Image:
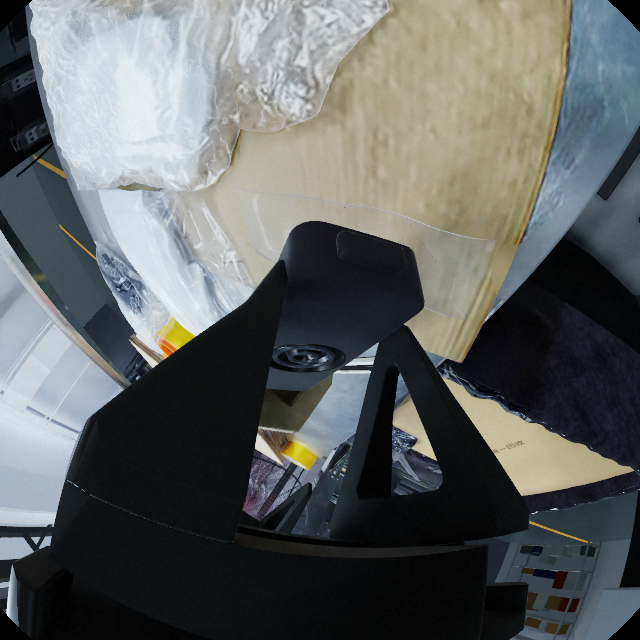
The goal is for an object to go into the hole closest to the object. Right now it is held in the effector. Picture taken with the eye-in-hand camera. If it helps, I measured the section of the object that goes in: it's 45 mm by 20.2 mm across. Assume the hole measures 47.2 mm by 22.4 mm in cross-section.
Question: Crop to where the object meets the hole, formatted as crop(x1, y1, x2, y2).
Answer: crop(190, 210, 460, 480)
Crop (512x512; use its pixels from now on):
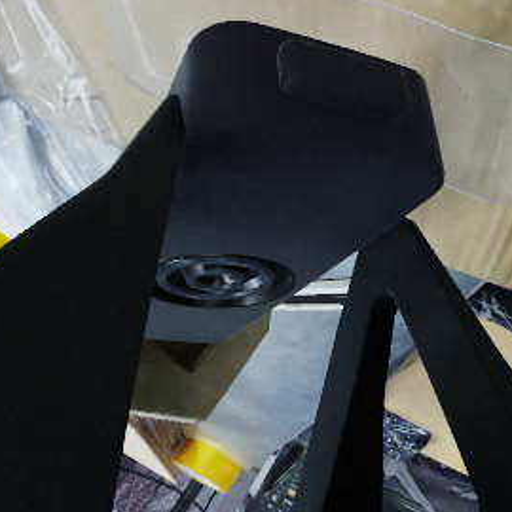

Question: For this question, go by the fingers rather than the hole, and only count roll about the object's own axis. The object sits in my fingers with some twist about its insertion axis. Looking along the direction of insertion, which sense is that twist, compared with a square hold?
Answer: Counterclockwise

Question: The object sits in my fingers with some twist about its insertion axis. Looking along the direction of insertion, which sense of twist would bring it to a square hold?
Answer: Clockwise
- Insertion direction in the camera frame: [-0.36, 0.39, 0.85]

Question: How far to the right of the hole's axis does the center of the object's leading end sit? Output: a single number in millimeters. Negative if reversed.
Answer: -1.6

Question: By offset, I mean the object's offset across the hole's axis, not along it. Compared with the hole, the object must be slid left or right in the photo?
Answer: Right
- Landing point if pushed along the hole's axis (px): [154, 316]

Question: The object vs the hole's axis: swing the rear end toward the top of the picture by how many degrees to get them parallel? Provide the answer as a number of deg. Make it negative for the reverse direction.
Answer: -1
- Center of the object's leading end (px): [158, 312]

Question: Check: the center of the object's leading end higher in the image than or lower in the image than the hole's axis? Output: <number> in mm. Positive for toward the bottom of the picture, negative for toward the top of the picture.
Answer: 2.7

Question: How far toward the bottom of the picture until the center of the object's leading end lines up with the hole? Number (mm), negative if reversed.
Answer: -2.7
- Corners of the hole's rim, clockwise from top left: [128, 245], [227, 328], [192, 375], [88, 289]

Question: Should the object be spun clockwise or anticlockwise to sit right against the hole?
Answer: clockwise
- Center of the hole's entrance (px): [159, 309]
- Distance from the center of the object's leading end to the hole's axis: 3.1 mm
